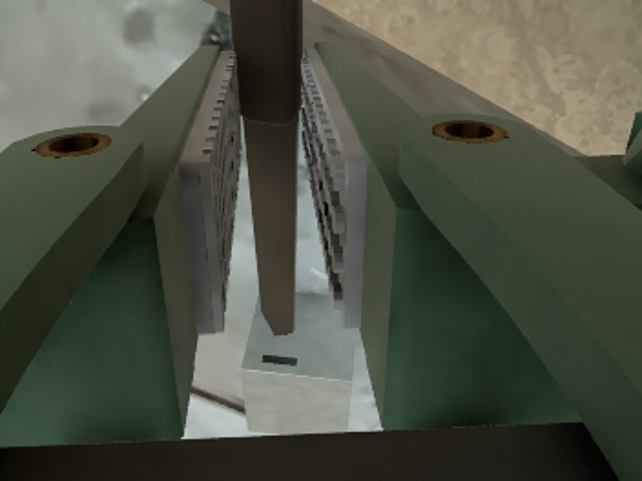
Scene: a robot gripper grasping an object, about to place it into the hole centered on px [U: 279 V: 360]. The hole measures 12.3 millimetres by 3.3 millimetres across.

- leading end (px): (278, 335)
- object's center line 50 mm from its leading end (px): (273, 208)
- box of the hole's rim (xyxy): [261, 354, 297, 366]
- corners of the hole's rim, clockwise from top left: (263, 354), (297, 358), (296, 366), (261, 362)
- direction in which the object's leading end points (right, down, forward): [0.02, 0.78, 0.63]
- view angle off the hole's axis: 35°
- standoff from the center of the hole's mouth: 27.0 mm
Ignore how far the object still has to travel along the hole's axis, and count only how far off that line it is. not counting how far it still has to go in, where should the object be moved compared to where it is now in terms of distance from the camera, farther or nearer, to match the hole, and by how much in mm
farther, 10.0 mm
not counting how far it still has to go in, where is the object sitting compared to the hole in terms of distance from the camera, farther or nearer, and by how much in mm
nearer, 10.0 mm
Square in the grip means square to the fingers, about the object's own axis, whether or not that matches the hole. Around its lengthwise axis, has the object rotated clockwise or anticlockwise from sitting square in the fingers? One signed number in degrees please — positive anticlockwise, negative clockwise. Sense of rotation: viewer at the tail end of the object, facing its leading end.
-21
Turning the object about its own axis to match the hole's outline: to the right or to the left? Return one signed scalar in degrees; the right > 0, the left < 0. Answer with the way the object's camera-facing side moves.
+11
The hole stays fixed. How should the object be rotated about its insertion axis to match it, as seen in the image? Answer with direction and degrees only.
counterclockwise 11 degrees
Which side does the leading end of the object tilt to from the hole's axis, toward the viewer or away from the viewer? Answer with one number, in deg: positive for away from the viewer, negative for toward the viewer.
-1
